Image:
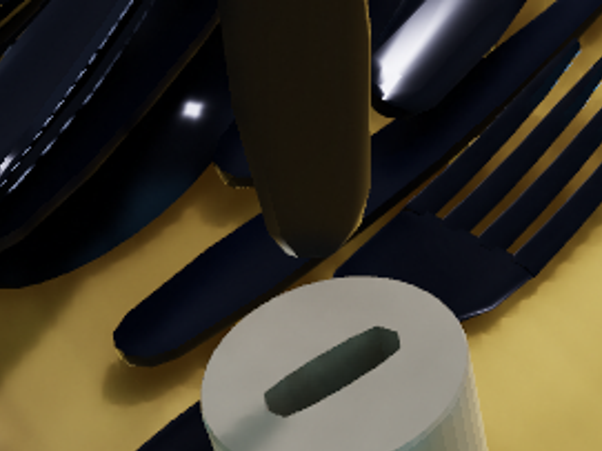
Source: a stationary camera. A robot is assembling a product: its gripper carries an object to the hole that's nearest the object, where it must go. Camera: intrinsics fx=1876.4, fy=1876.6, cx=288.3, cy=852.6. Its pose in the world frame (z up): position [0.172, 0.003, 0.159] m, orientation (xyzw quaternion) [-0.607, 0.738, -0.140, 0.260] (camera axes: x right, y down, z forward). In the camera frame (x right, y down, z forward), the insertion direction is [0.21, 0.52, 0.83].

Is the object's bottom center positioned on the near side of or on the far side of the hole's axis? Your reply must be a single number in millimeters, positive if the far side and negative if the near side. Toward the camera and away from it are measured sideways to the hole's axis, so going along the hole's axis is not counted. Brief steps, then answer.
Bottom at (326, 245), hole at (331, 371)
Gap along the axis ≈ 12.7 mm
Pushed straight in, it lands at (351, 345)
Its miss has a component of 19.6 px to the far side
Scale that way ≈ 6.91 px/mm
Offset = 19.6 / 6.91 = 2.8 mm
Answer: +2.8
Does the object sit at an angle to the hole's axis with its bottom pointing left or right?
left
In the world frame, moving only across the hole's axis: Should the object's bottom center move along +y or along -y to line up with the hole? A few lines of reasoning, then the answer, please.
Move right ≈ -2.5 mm, along [0.03, -1.00, 0.00]
Move to the far side ≈ -2.8 mm, along [1.00, 0.03, 0.00]
y: -2.5 × -1.0 + -2.8 × 0.03 = 2.4 mm
Answer: +y
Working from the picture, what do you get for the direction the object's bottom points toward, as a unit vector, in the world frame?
[0.10, 0.07, -0.99]
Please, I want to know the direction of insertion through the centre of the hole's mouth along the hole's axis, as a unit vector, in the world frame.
[0.00, 0.00, -1.00]
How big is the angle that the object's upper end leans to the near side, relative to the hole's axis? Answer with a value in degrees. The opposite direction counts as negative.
+6
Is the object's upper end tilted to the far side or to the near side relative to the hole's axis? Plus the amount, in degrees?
near side, 6 degrees
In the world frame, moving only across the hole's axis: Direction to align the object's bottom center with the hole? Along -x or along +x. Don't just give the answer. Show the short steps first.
Move right ≈ -2.5 mm, along [0.03, -1.00, 0.00]
Move to the far side ≈ -2.8 mm, along [1.00, 0.03, 0.00]
x: -2.5 × 0.03 + -2.8 × 1.0 = -2.9 mm
Answer: -x
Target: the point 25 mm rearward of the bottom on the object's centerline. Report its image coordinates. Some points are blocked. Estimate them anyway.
(290, 23)
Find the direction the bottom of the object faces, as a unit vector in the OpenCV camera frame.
[0.14, 0.45, 0.88]
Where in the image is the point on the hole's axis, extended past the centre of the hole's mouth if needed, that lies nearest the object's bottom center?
(305, 271)
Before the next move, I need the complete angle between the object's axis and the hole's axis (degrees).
7 degrees
